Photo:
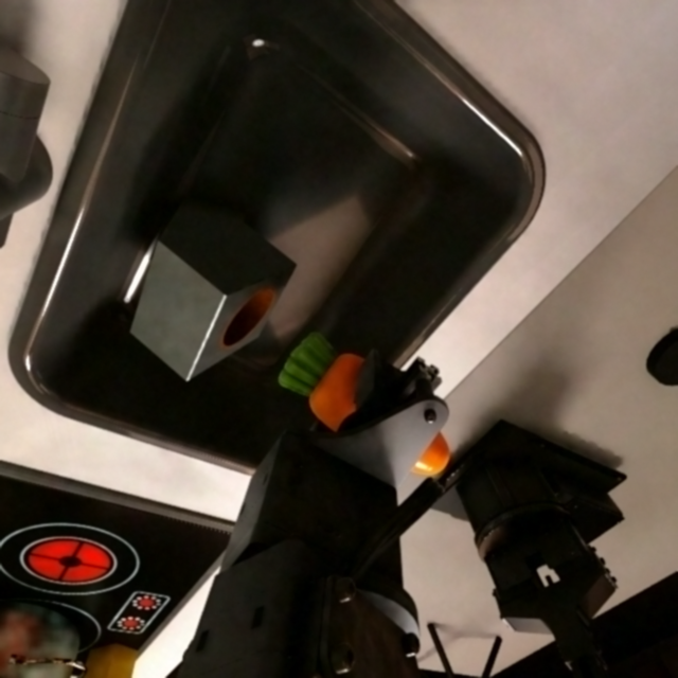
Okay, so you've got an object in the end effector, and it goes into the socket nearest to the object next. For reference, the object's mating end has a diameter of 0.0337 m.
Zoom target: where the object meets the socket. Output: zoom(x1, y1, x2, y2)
zoom(140, 230, 470, 560)
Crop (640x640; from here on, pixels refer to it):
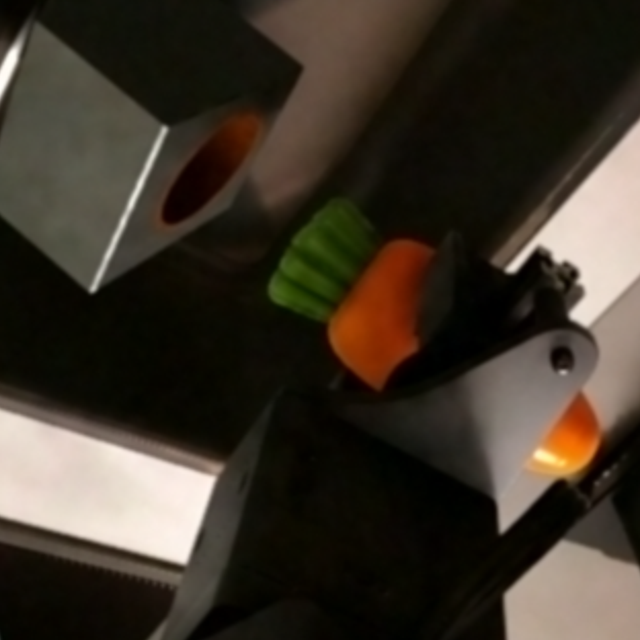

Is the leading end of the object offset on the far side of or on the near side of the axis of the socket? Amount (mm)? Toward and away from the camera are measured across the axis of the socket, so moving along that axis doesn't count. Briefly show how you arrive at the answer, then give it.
Leading end at [294, 236], socket at [211, 170]
Gap along the axis ≈ 29.2 mm
Pushed straight in, it lands at [208, 166]
Its miss has a component of 5.7 px to the near side
Scale that way ≈ 1.2 px/mm
Offset = 5.7 / 1.2 = 4.8 mm
Answer: near side, 4.8 mm

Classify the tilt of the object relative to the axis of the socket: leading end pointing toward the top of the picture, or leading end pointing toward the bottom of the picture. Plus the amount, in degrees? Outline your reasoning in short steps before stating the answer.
Leading end at [294, 236]
50 mm back along its center line: [454, 354]
If it were straight, that would be at [448, 363]
The difference has a component of 11.0 px toward the top of the picture
At about 4.03 px/mm, that's 11.0 / 4.03 = 2.7 mm
Its back end leans asin(2.7 / 50) = 3° that way, so its leading end points toward the bottom of the picture
Answer: down, 3°

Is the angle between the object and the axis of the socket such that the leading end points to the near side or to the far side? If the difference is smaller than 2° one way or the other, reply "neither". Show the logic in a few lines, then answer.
If it were straight, the object would be seen about 80° from end-on
It's seen about 83° from end-on
Its back end leans 83 - 80 = 3° to the far side, so its leading end points to the near side
Answer: near side

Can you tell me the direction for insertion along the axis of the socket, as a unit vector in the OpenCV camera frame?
[-0.77, -0.62, 0.11]

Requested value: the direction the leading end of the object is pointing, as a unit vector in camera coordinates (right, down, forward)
[-0.81, -0.59, 0.05]
